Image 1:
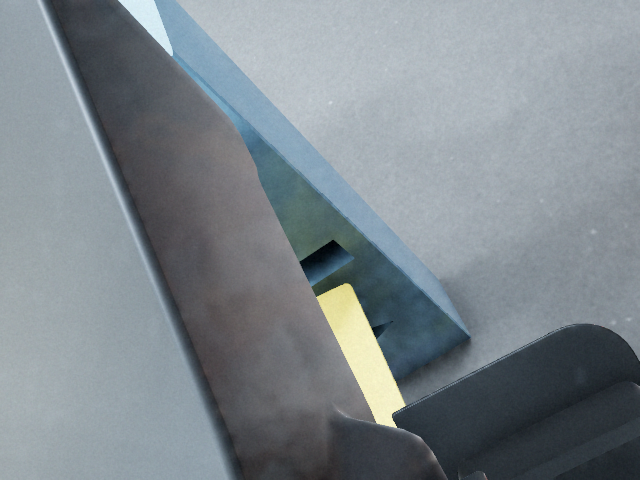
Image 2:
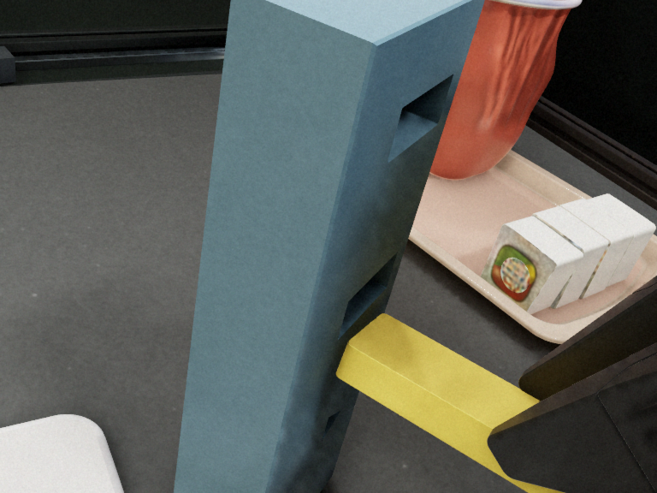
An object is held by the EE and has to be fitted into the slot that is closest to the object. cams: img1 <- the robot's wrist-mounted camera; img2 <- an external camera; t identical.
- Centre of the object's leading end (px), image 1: (312, 307)
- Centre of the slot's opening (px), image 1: (301, 277)
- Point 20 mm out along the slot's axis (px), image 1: (328, 341)
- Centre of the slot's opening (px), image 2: (368, 294)
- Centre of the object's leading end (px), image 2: (358, 341)
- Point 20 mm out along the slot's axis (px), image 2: (437, 330)
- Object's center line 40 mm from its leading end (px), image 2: (497, 421)
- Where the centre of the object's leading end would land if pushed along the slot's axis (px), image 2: (350, 337)
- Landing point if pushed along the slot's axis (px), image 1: (309, 300)
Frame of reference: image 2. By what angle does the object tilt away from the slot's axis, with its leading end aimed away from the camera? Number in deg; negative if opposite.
0
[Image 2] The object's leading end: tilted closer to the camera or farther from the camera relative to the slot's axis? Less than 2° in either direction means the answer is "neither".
neither
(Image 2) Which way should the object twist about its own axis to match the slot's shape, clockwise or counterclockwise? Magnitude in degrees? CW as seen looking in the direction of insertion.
Counterclockwise, 14°
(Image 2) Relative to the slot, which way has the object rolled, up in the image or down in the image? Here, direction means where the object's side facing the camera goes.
Up
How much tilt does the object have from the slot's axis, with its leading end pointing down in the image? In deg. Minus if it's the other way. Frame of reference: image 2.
-1
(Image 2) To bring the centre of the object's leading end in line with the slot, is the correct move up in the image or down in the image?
Up
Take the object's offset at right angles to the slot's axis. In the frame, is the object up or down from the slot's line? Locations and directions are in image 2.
It's down from the line in the frame.
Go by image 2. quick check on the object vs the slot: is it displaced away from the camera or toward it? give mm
away from the camera, 4.8 mm
